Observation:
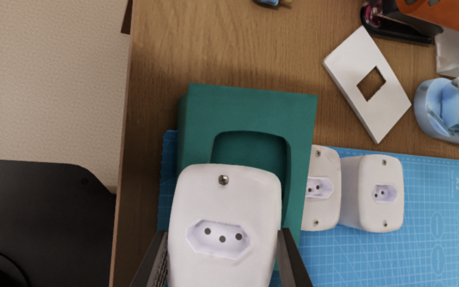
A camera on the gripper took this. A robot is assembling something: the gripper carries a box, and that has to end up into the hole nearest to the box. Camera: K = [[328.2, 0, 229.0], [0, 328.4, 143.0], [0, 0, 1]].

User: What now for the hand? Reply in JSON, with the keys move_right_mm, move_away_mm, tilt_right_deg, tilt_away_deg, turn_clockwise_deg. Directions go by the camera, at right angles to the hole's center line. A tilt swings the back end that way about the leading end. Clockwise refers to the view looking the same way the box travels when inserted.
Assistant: {"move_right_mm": 7.4, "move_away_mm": -22.1, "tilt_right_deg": 13, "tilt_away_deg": 10, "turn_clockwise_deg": 0}
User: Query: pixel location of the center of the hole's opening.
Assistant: (247,186)
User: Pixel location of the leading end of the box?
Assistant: (237,222)
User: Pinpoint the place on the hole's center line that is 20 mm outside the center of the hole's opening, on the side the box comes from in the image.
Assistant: (248,193)
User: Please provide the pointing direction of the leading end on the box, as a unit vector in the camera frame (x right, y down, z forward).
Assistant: [0.26, 0.05, 0.97]
